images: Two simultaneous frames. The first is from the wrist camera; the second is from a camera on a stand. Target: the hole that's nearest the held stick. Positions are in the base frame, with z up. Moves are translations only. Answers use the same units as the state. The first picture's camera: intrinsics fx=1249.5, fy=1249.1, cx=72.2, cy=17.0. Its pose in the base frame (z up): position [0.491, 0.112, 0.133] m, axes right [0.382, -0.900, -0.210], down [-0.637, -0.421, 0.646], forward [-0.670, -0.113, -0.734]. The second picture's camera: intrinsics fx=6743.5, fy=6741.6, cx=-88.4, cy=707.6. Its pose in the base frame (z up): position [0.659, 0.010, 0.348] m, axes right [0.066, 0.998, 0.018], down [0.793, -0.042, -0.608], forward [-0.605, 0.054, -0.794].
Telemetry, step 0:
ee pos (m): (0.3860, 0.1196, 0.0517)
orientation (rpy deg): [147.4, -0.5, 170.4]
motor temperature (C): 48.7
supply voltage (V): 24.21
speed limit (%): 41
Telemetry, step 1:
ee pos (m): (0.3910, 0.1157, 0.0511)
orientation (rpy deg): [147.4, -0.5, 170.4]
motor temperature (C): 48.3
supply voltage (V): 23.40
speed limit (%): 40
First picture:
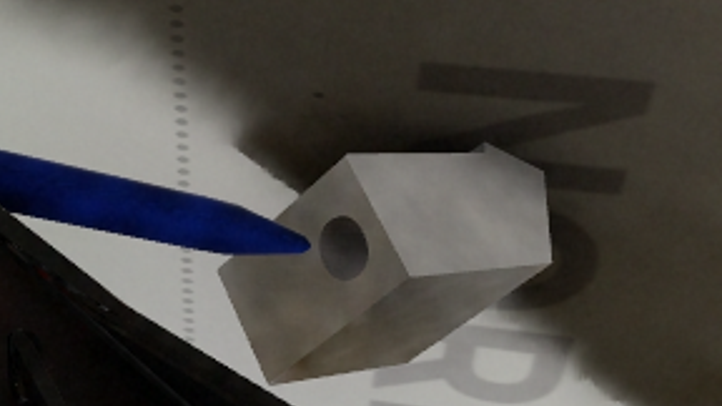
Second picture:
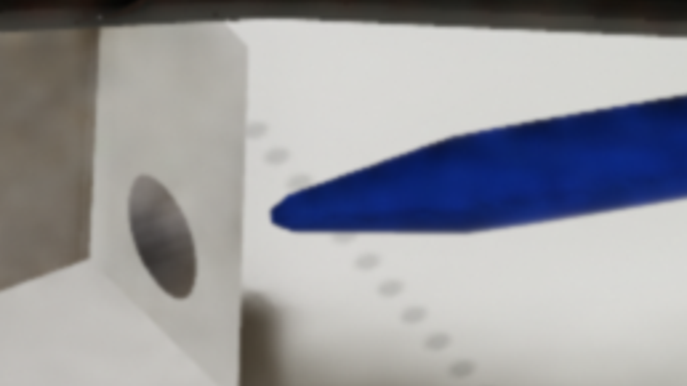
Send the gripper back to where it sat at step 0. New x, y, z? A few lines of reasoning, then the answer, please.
Now at (0.3910, 0.1157, 0.0511)
Move by (-0.0050, 0.0039, 0.0006)
x: 0.3910 - 0.0050 = 0.3860
y: 0.1157 + 0.0039 = 0.1196
z: 0.0511 + 0.0006 = 0.0517
Answer: (0.3860, 0.1196, 0.0517)
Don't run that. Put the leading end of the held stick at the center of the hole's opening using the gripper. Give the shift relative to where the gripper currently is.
(-0.0029, -0.0064, -0.0048)
